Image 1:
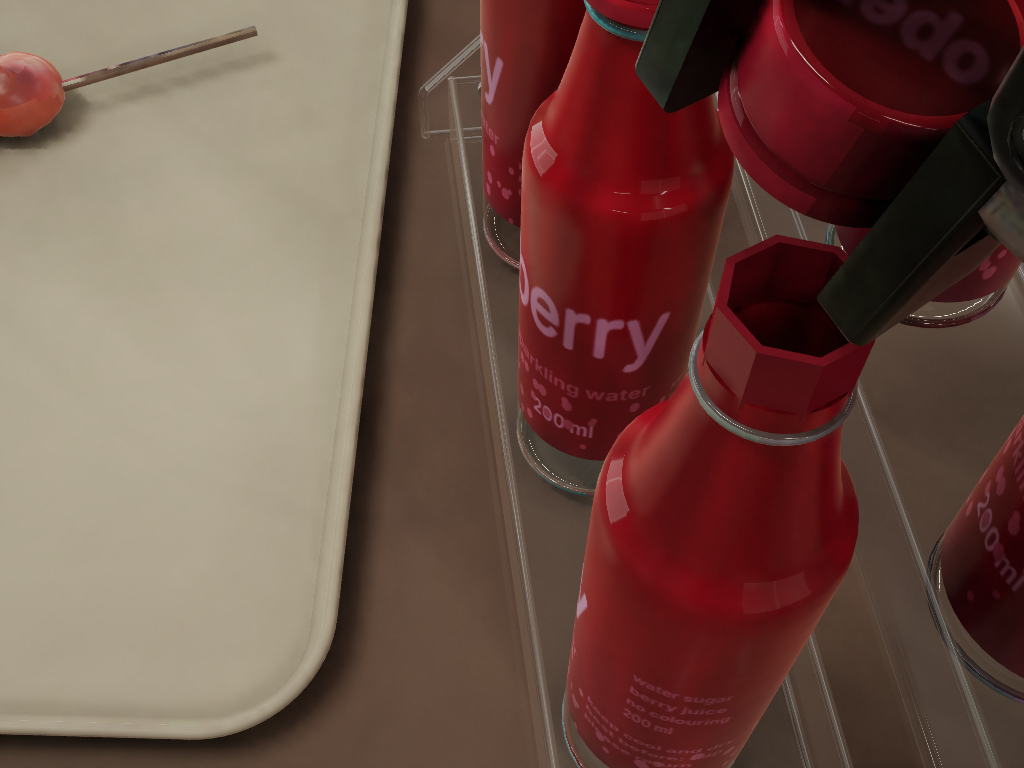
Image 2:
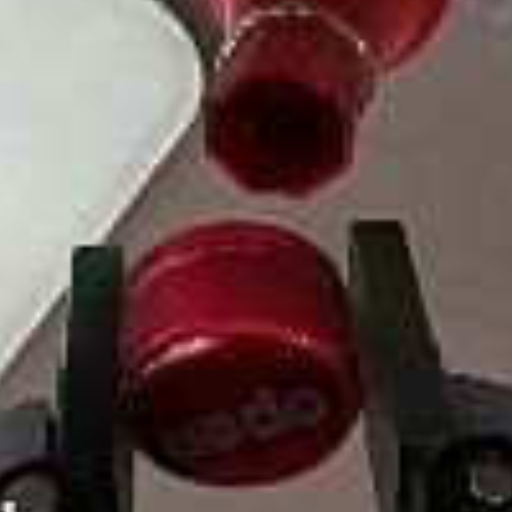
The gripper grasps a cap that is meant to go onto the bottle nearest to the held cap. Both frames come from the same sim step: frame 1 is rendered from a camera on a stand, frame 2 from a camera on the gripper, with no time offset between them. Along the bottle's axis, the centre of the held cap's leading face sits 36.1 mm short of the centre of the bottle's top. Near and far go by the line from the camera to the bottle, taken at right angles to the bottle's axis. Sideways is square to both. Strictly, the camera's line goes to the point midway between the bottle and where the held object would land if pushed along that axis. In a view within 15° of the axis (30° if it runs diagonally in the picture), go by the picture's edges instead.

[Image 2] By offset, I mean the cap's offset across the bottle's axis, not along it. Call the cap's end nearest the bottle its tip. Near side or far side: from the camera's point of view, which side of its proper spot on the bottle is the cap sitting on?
Far side

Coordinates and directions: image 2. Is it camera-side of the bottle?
No.

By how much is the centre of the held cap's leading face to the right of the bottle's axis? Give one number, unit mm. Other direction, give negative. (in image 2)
1

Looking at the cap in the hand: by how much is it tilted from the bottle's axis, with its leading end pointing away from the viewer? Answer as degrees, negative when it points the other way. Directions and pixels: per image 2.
3.5

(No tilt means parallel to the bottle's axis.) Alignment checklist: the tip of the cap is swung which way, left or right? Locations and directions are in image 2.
left

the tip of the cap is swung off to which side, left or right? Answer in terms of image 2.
left

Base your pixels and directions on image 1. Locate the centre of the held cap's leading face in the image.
[839, 119]

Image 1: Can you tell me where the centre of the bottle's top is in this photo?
[799, 298]

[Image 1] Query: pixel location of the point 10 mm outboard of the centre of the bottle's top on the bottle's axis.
[815, 251]

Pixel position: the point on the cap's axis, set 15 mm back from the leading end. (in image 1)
[896, 33]

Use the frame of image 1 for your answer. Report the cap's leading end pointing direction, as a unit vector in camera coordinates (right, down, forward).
[-0.14, 0.39, 0.91]

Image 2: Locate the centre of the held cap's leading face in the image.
[233, 313]

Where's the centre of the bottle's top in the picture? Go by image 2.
[277, 135]

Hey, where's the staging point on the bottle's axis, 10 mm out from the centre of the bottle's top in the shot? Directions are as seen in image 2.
[266, 172]

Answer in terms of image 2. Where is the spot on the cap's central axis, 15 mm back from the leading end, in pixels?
[238, 400]

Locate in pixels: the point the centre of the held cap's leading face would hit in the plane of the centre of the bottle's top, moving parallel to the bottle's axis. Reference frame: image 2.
[278, 158]

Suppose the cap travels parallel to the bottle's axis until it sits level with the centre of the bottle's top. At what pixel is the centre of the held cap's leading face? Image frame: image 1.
[777, 311]

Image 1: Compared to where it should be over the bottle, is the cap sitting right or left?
left

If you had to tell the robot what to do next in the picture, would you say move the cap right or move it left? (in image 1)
I'd say move it right.

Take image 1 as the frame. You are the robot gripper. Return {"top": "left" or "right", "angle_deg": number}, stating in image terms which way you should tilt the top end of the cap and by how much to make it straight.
{"top": "left", "angle_deg": 10.9}

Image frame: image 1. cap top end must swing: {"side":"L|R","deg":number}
{"side":"L","deg":10.9}
